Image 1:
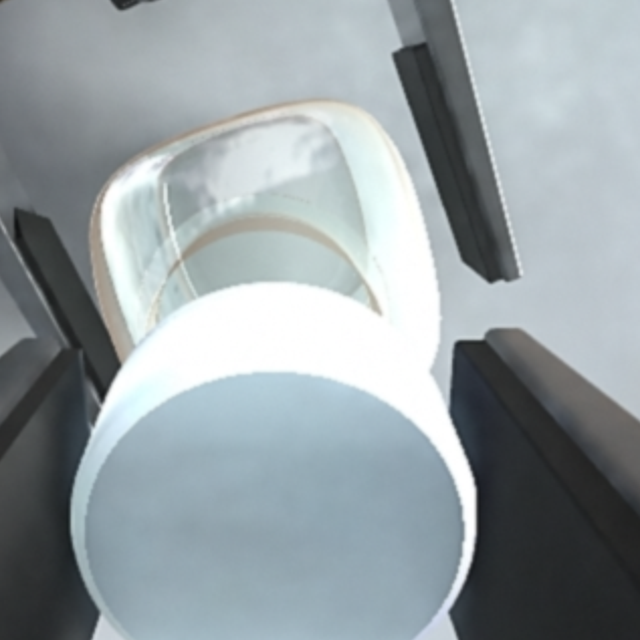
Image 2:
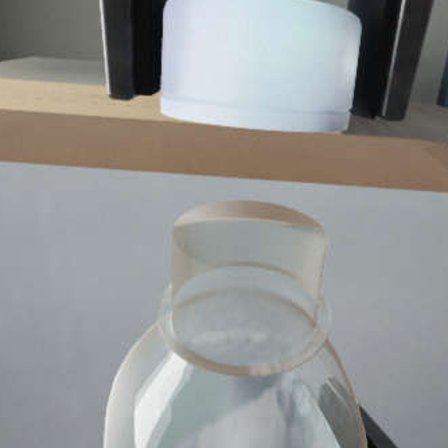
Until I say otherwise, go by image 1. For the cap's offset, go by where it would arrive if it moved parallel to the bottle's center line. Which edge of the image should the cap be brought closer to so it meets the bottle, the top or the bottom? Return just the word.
top
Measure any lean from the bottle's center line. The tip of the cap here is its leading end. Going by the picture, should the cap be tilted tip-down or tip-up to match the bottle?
tip-down
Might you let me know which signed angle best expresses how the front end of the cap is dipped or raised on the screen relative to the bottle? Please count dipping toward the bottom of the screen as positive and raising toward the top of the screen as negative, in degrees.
-7°
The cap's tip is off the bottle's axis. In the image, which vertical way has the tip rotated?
Up
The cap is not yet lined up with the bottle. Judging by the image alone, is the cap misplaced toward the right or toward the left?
Toward the right
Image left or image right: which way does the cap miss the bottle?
Image right
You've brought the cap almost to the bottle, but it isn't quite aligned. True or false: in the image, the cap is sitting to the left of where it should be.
False
